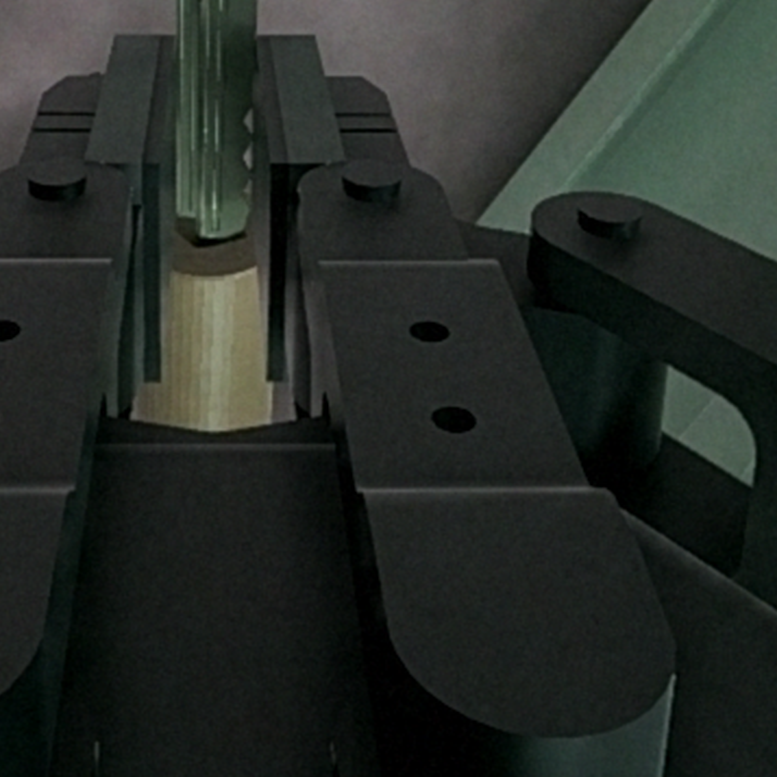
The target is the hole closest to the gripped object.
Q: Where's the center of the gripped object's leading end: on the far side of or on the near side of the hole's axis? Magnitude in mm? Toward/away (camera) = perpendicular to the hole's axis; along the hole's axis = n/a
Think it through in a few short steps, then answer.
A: Leading end at (209, 225), hole at (207, 228)
Gap along the axis ≈ 6.9 mm
Pushed straight in, it lands at (208, 270)
Its miss has a component of 42.5 px to the near side
Scale that way ≈ 5.09 px/mm
Offset = 42.5 / 5.09 = 8.3 mm
Final answer: Near side, 8.3 mm
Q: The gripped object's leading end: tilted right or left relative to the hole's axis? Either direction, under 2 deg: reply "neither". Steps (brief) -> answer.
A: Leading end at (209, 225)
20 mm back along its center line: (212, 83)
If it were straight, that would be at (215, 82)
The difference has a component of 2.6 px left
At about 8.87 px/mm, that's 2.6 / 8.87 = 0.3 mm
Its back end leans asin(0.3 / 20) = 1° that way, so its leading end points right
Final answer: neither
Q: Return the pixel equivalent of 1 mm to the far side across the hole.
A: 4.9
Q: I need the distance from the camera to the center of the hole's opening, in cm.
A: 18.3 cm
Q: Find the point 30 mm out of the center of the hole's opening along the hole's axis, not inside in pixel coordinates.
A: (215, 22)
